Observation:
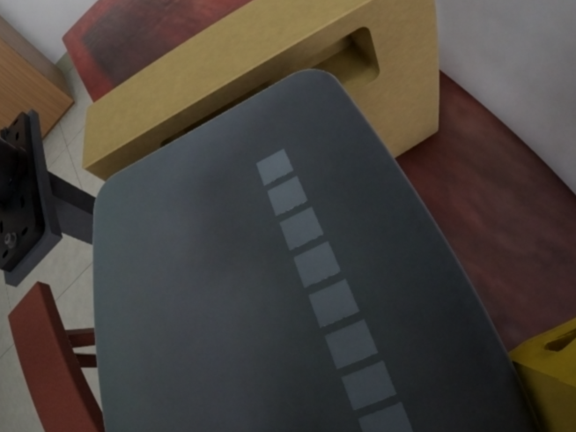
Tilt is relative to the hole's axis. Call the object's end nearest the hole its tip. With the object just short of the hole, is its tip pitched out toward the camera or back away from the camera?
Back away from the camera
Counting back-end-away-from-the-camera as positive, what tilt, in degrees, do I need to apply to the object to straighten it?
4 degrees
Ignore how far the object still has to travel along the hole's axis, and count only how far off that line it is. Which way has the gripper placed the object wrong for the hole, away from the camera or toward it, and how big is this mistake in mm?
Toward the camera, 5.6 mm.
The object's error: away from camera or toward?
Toward the camera.
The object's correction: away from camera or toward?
Away from the camera.
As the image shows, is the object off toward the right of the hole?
No
